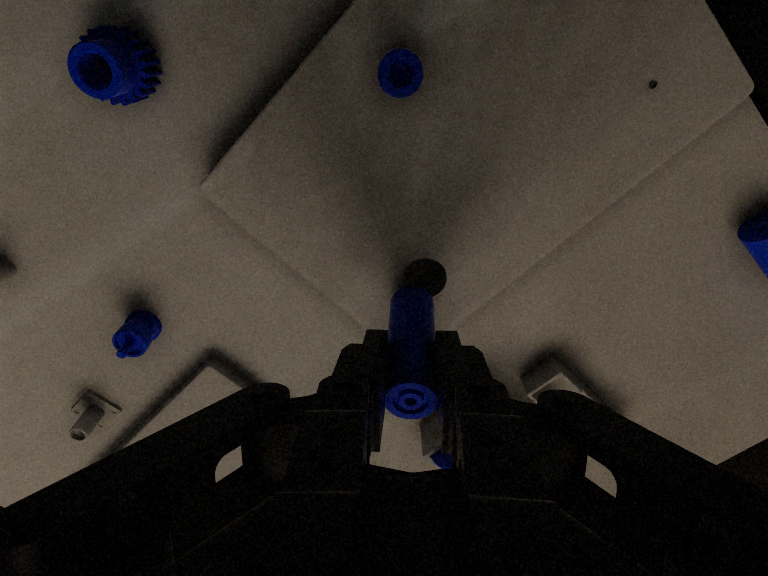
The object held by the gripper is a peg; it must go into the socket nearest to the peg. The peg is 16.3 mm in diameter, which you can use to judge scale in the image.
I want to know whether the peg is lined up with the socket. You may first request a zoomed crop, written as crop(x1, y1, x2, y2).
crop(290, 240, 510, 460)
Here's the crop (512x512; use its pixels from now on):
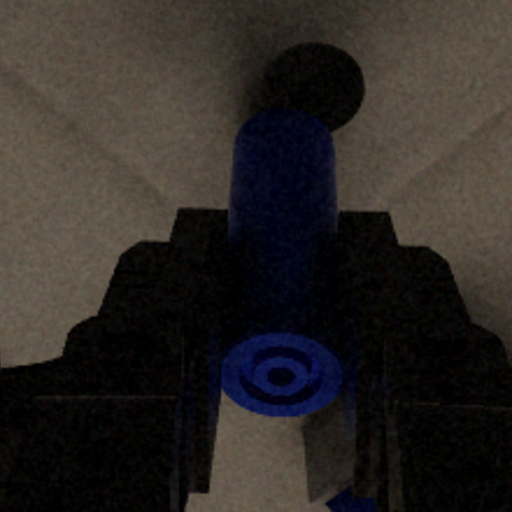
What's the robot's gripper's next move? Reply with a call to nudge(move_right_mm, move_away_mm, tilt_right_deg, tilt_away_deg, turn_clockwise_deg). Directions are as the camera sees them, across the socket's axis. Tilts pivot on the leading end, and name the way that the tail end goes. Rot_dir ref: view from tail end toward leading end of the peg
nudge(5.6, -7.1, 4, -5, 0)
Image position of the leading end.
[283, 148]
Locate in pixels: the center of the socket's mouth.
[312, 90]
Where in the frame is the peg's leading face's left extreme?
[233, 152]
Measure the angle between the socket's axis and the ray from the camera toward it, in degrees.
28.2
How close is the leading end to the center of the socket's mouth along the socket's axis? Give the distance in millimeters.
5.2 mm
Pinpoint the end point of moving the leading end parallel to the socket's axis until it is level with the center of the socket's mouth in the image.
[282, 132]
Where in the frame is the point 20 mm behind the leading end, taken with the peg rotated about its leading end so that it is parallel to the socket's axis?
[290, 218]
